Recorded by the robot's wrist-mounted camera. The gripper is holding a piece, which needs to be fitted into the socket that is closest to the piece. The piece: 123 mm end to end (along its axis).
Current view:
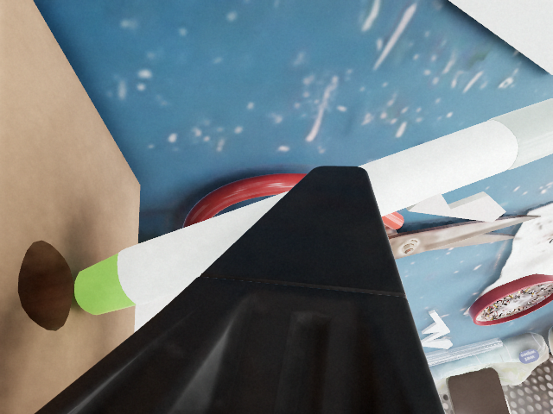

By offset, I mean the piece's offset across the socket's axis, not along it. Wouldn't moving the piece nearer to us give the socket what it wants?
Yes

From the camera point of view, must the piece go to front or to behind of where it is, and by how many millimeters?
To front, 8.4 mm

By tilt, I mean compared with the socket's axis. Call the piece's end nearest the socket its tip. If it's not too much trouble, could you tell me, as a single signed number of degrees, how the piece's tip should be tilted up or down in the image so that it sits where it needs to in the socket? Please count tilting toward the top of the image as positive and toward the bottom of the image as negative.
+7.5°

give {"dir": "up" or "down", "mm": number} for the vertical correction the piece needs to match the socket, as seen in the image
{"dir": "up", "mm": 3.3}

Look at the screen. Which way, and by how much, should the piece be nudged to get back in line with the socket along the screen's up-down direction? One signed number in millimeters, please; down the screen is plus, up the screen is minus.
-3.3 mm
